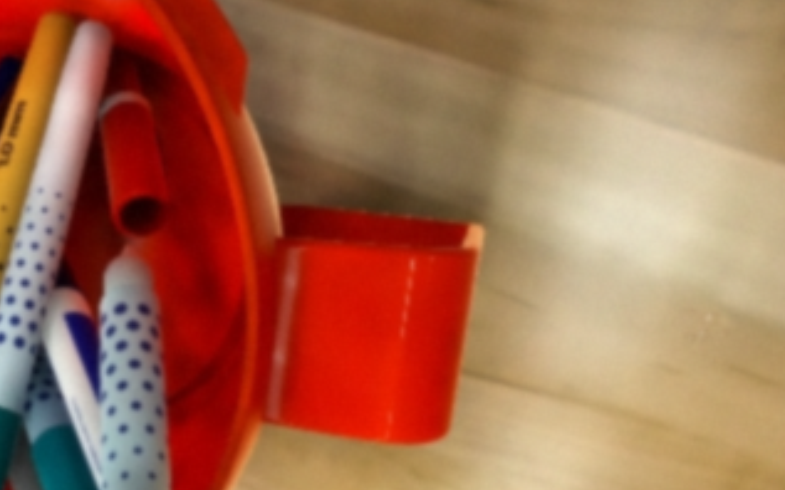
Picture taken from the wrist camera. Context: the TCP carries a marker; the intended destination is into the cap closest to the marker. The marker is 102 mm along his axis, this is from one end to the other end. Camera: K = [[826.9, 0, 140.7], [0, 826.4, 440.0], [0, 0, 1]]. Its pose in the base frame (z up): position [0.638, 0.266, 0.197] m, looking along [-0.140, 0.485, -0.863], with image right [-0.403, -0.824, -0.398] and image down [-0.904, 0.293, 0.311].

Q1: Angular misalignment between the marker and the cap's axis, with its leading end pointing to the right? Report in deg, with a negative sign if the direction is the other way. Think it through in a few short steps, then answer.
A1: Leading end at (127, 246)
50 mm back along its center line: (135, 480)
If it were straight, that would be at (162, 479)
The difference has a component of 26.4 px to the left
At about 6.94 px/mm, that's 26.4 / 6.94 = 3.8 mm
Its back end leans asin(3.8 / 50) = 4° that way, so its leading end points to the right
Answer: 4
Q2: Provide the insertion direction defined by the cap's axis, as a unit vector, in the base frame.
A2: [0.70, 0.13, -0.71]
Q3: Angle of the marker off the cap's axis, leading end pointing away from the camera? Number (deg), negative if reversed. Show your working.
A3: If it were straight, the marker would be seen about 42° from end-on
It's seen about 41° from end-on
Its back end leans 42 - 41 = 1° nearer to the camera, so its leading end points further from the camera
Answer: 1
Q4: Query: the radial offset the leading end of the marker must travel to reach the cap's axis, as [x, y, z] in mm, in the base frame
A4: [-5.2, -0.3, -5.2]
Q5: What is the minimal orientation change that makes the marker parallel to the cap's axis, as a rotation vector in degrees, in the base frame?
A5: [3, -3, 2]
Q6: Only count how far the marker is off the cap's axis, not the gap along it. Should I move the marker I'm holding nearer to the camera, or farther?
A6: I should move it farther.
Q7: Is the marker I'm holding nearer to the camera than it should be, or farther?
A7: It's nearer than it should be.
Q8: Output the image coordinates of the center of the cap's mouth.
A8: (143, 215)
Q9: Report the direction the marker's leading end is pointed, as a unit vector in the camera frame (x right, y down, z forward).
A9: [-0.03, -0.81, 0.59]
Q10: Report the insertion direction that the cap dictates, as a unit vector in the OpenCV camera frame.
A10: [-0.11, -0.81, 0.58]
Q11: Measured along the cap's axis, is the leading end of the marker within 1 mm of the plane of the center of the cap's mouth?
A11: no
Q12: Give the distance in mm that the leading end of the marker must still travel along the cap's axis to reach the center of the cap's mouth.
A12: 15.1 mm
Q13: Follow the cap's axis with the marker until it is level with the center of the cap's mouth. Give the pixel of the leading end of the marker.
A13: (119, 192)
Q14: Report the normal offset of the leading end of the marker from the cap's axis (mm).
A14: 7.4 mm
